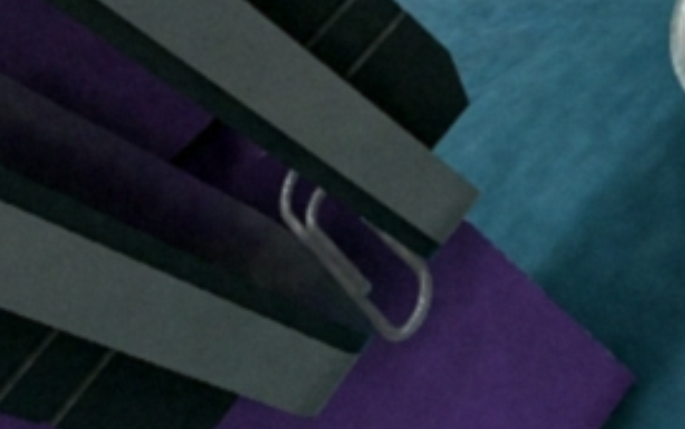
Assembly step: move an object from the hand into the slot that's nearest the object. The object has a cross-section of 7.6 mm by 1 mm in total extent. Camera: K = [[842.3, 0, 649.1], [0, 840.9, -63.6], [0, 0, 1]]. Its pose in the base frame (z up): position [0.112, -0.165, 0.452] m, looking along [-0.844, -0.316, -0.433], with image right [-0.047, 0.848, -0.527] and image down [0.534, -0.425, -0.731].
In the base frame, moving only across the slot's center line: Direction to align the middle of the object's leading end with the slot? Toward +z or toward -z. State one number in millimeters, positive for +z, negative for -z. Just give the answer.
6.5
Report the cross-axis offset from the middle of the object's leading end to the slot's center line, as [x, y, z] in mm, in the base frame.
[2.0, -1.9, 6.5]
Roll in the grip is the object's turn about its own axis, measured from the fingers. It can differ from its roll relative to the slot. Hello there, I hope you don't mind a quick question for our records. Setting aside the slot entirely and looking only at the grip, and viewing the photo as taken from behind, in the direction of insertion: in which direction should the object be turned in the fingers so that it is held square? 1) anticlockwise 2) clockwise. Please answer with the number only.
2
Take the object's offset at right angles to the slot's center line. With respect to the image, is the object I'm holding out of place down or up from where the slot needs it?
down
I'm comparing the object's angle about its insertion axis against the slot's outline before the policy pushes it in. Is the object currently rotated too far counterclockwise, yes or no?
Yes.
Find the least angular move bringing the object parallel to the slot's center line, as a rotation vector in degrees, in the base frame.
[8, -7, 0]
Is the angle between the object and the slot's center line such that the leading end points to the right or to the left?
left
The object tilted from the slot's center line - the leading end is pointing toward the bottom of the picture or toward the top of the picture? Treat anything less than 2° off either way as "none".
up
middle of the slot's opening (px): (223, 153)
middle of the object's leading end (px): (291, 173)
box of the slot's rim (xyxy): [143, 84, 295, 223]
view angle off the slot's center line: 19°
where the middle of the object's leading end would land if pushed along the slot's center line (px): (289, 170)
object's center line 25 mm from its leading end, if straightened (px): (365, 261)
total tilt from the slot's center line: 11°
